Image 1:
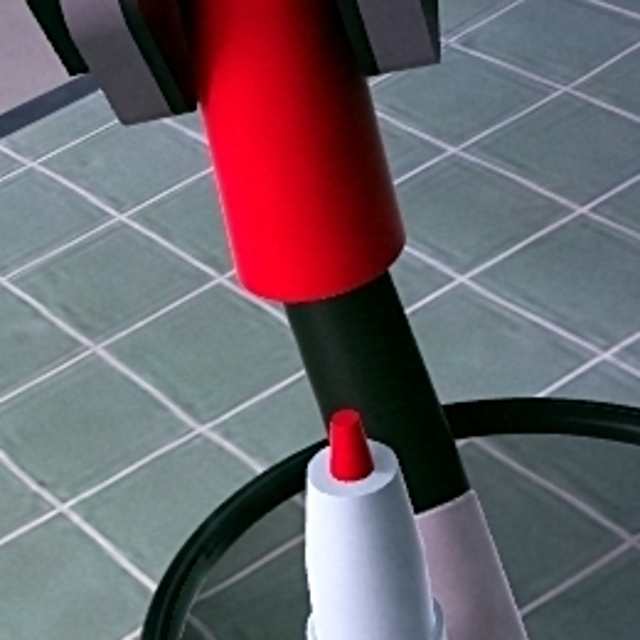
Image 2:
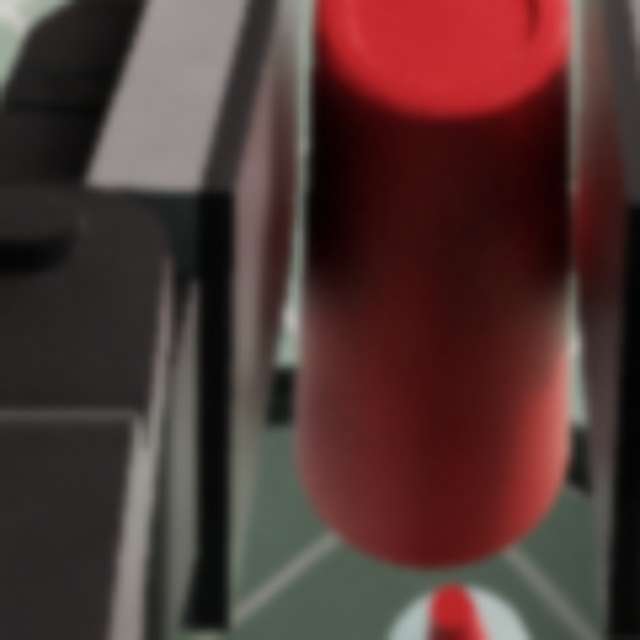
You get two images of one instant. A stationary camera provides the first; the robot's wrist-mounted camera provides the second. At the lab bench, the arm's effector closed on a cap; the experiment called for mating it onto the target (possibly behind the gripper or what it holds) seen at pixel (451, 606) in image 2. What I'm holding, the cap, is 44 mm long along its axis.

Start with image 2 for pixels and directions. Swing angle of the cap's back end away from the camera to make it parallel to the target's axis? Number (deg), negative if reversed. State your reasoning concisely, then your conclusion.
If it were straight, the cap would be seen about 31° from end-on
It's seen about 29° from end-on
Its back end leans 31 - 29 = 2° toward the camera, so its lower end points away from the camera
So: 2
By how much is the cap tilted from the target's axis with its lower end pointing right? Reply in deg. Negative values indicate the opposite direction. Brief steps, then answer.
Lower end at [431, 439]
30 mm back along its center line: [438, 166]
If it were straight, that would be at [395, 150]
The difference has a component of 40.6 px right
At about 18.22 px/mm, that's 40.6 / 18.22 = 2.2 mm
Its back end leans asin(2.2 / 30) = 4° that way, so its lower end points left
So: -4
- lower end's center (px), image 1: [320, 254]
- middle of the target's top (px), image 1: [344, 418]
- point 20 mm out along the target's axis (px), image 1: [322, 263]
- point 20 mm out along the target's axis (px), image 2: [432, 449]
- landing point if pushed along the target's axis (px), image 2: [452, 606]
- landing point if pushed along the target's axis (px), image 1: [344, 418]
